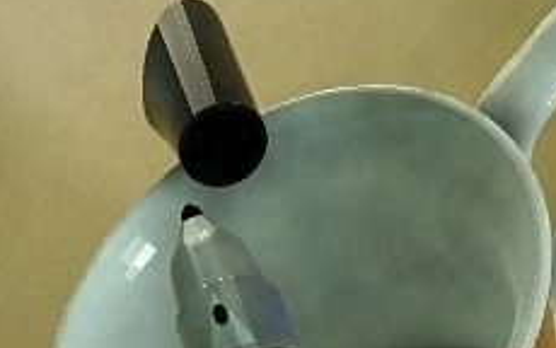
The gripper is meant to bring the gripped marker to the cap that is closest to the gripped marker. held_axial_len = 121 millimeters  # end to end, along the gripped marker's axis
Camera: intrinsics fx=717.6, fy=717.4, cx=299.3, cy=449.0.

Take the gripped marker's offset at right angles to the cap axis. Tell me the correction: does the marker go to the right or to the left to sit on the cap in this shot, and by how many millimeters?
To the right, 8.8 millimeters
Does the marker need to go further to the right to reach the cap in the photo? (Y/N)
Y
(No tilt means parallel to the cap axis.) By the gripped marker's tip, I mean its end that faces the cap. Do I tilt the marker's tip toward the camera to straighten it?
No.
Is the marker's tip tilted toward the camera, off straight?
Yes.
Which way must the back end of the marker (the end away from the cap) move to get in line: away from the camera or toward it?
Toward it
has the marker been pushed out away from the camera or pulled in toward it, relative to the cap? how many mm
pulled in toward the camera, 7.6 mm
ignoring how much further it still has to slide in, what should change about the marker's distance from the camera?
make it farther
